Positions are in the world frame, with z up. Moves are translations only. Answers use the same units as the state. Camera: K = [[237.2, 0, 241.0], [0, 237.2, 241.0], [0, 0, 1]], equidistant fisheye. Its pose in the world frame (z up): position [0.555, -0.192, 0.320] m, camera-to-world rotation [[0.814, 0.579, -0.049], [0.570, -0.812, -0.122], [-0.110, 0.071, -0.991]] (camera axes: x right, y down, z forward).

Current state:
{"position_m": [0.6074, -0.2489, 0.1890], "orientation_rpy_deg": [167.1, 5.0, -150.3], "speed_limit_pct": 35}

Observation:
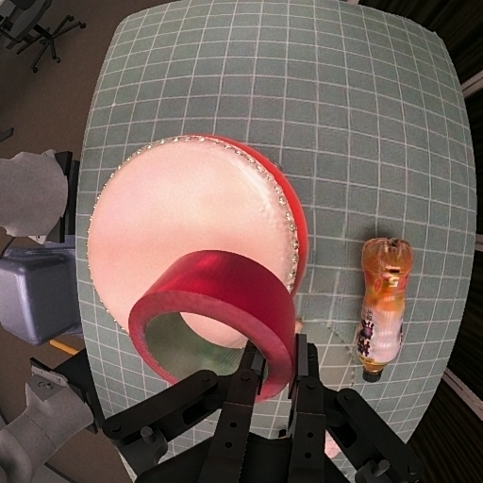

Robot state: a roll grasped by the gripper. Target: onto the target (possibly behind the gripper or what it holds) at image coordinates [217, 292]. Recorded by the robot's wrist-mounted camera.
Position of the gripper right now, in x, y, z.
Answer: [0.6074, -0.2489, 0.1890]
